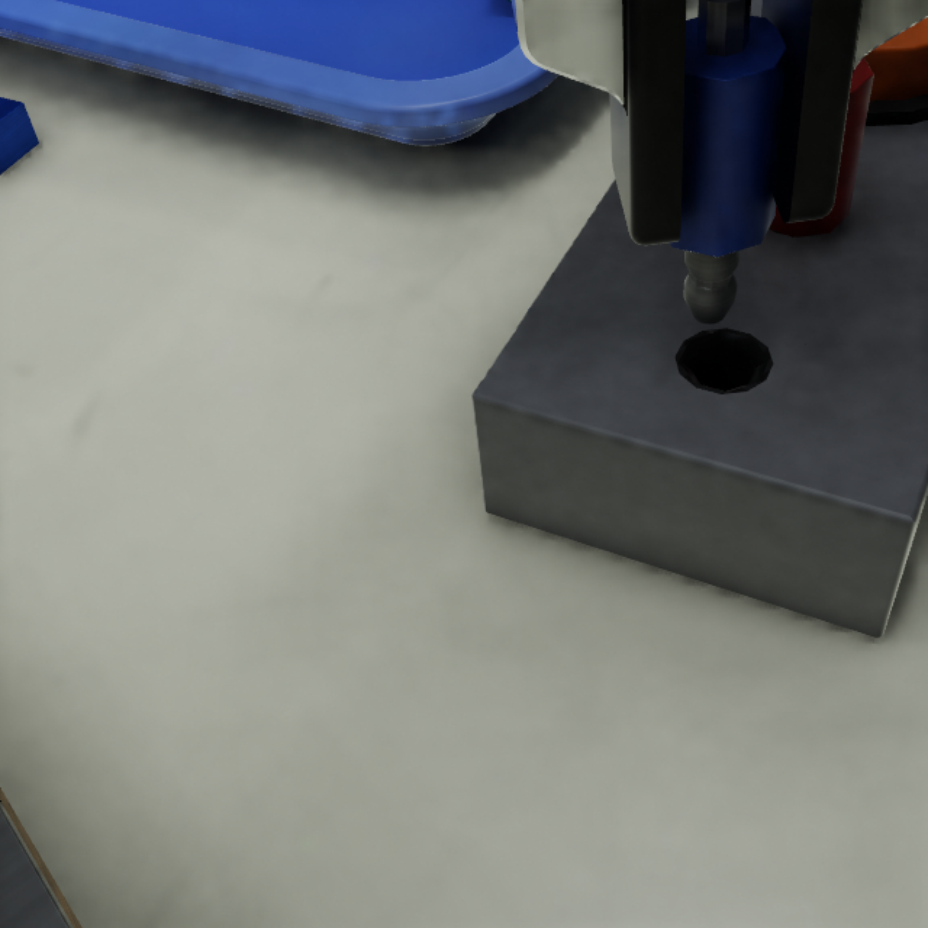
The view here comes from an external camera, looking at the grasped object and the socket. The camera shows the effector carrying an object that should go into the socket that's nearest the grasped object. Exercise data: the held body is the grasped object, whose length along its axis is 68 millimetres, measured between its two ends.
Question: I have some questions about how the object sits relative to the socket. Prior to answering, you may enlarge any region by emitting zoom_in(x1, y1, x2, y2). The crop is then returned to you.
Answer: zoom_in(540, 90, 840, 390)
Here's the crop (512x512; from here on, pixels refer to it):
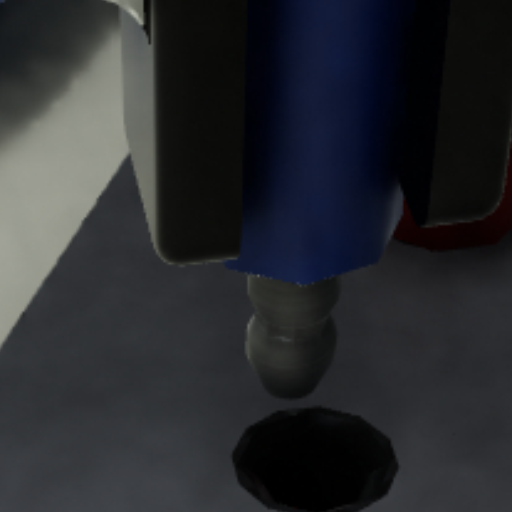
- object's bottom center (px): [289, 383]
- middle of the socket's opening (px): [314, 461]
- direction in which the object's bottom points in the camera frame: [0.11, 0.67, 0.74]
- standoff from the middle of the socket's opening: 8 mm
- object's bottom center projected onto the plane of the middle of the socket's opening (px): [283, 451]

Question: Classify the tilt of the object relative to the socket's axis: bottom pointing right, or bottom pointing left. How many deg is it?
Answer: 1° right

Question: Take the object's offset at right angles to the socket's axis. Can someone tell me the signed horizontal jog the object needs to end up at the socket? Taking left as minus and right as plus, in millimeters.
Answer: +3 mm

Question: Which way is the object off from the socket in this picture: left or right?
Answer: left

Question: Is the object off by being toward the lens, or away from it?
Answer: Away from the lens, 1 mm.
